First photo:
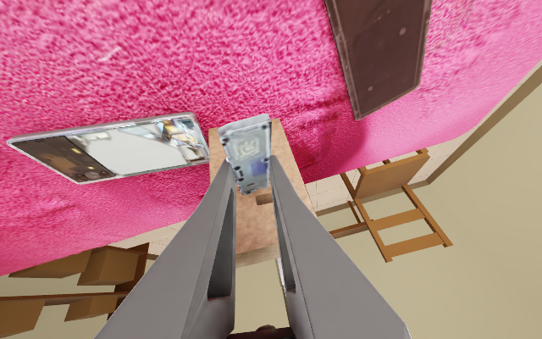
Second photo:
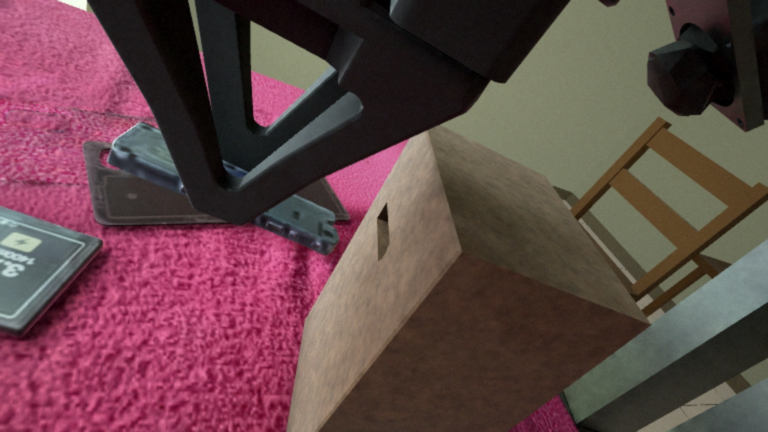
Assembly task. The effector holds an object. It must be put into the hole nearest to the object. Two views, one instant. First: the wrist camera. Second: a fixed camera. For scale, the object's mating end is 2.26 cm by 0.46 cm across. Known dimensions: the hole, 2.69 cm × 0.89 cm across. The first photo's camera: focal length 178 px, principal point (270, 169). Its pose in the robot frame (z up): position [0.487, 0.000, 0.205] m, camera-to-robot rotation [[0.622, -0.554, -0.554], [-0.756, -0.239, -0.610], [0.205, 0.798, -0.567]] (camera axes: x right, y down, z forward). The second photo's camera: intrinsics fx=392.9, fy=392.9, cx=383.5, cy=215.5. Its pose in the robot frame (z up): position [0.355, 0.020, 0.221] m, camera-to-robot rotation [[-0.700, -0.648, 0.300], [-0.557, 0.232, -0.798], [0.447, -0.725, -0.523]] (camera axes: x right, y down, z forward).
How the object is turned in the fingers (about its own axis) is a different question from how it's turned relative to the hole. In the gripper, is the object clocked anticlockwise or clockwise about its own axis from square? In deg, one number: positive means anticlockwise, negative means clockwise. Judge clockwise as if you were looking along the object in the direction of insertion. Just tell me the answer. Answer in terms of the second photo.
+15

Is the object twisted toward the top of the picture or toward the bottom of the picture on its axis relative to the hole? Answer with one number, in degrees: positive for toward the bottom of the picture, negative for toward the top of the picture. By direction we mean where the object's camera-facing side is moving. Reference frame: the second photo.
-8

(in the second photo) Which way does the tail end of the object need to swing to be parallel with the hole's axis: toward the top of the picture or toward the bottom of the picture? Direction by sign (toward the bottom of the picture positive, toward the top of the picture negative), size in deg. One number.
+4

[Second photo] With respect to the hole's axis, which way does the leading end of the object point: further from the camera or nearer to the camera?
Further

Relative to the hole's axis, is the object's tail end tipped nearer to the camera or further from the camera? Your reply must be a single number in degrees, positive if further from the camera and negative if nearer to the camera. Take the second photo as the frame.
-4

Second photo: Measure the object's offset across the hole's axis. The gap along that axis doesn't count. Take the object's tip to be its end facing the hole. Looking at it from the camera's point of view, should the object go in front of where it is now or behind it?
behind

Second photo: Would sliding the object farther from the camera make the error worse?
No
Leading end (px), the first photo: (255, 189)
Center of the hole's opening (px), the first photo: (271, 197)
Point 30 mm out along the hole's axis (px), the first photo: (270, 177)
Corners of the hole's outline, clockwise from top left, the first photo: (253, 196), (285, 189), (288, 199), (255, 206)
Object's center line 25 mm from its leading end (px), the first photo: (252, 172)
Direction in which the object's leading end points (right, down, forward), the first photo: [0.00, 0.49, 0.87]
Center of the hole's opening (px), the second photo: (382, 231)
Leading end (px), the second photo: (336, 235)
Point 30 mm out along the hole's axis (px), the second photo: (304, 201)
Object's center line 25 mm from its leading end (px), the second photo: (264, 203)
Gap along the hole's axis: 17.2 mm
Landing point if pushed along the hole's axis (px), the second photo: (382, 251)
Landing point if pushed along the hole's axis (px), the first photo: (257, 199)
